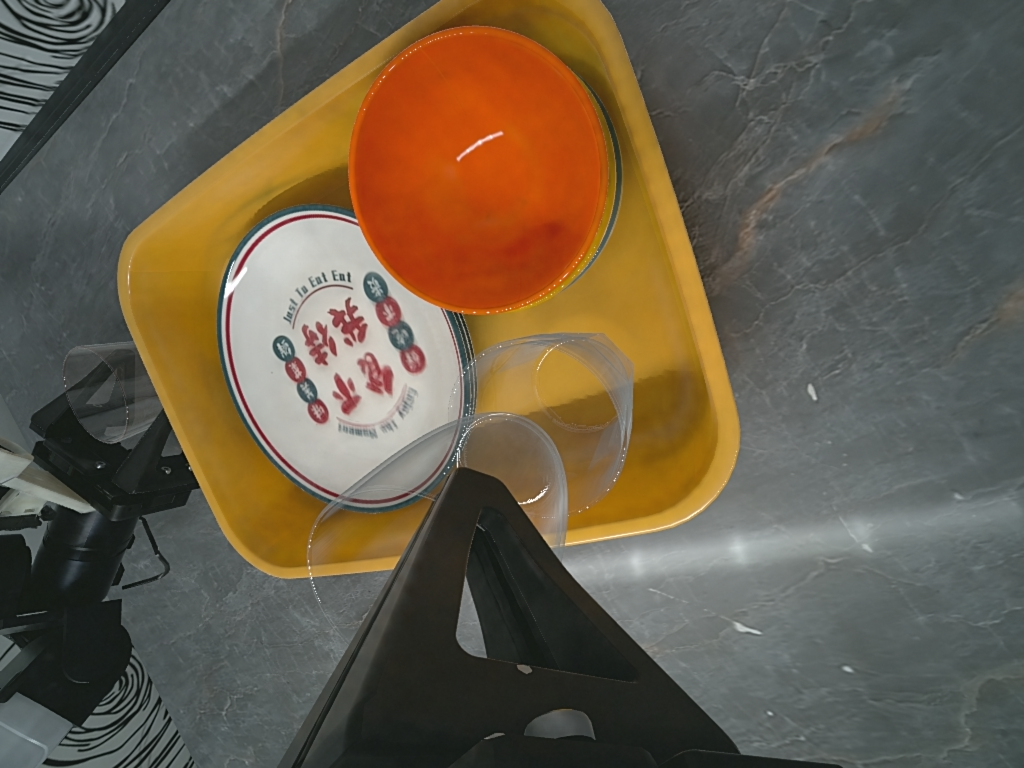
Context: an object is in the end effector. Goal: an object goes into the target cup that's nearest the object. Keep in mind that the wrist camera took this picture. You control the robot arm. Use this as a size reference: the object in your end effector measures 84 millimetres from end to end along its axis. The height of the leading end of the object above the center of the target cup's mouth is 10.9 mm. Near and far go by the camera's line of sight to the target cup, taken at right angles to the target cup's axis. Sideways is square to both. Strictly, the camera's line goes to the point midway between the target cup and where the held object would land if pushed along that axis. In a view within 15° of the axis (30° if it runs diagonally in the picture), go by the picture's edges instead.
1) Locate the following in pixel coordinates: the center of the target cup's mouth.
x=530, y=432
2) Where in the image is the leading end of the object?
x=508, y=461
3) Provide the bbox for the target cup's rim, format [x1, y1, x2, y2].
[452, 343, 621, 514]
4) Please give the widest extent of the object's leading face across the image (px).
110 px
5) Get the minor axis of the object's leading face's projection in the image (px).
91 px
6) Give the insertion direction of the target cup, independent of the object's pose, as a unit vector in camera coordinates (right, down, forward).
[0.39, -0.26, 0.89]
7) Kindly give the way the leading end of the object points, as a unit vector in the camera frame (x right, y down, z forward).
[0.31, -0.34, 0.89]
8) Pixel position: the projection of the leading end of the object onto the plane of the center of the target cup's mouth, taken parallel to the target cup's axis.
x=517, y=452
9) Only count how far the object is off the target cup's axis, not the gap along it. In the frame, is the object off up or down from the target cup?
down
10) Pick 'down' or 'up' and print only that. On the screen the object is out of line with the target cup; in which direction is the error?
down
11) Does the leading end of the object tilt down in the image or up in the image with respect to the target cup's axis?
up
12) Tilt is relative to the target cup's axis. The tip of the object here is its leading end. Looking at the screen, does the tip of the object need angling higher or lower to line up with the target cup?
Lower
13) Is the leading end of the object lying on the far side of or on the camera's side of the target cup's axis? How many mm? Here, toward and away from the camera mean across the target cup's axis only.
far side, 12 mm
